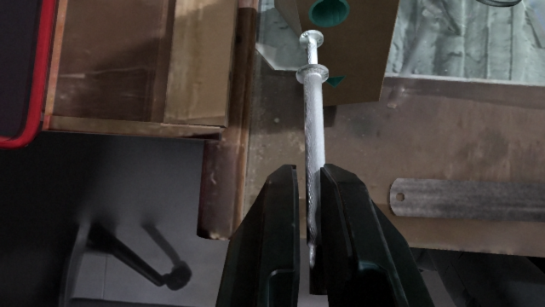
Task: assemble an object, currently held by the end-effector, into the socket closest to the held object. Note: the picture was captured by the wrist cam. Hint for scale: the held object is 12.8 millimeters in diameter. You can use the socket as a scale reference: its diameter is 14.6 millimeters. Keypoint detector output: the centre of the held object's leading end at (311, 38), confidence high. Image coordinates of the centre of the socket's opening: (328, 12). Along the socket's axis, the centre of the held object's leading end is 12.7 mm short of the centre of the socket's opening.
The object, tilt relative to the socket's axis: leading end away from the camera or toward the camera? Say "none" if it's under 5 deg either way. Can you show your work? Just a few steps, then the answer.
Leading end at (311, 38)
50 mm back along its center line: (314, 150)
If it were straight, that would be at (314, 150)
The difference has a component of 0.7 px toward the camera
At about 0.88 px/mm, that's 0.7 / 0.88 = 0.8 mm
Its tail end leans asin(0.8 / 50) = 1° that way, so its leading end points away from the camera
Answer: none
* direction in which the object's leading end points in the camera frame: [0.02, -0.95, 0.33]
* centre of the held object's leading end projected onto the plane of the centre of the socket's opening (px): (310, 14)
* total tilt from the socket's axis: 1 deg
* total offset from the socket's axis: 7.8 mm
